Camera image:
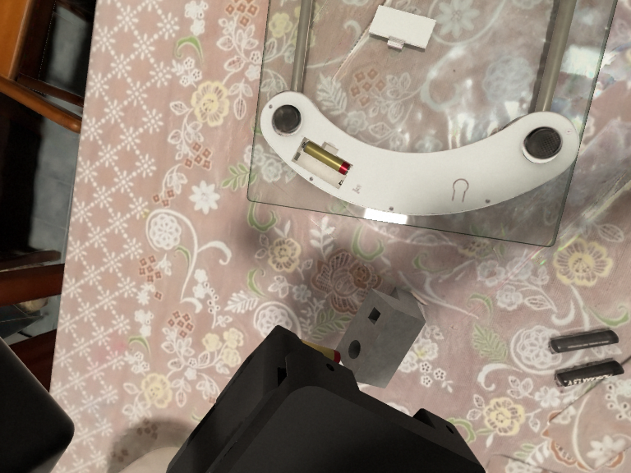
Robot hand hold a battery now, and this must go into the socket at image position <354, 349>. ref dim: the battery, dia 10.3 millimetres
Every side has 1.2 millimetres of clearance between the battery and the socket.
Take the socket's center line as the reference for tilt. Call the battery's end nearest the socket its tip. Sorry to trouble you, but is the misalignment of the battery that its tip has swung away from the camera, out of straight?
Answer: Yes
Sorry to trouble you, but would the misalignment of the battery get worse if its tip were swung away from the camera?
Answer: Yes
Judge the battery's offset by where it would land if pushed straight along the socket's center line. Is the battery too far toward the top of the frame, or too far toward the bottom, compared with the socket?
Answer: Too far toward the bottom
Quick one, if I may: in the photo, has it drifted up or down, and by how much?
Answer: Down, 9.0 mm
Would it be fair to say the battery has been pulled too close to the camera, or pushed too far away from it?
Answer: pushed
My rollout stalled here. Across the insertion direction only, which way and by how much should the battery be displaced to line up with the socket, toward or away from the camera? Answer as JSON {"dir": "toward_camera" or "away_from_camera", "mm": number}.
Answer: {"dir": "toward_camera", "mm": 5.6}
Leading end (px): [337, 358]
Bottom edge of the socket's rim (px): [352, 358]
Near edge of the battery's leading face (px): [341, 360]
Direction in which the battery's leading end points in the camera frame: [0.73, 0.43, 0.53]
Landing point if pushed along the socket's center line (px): [346, 361]
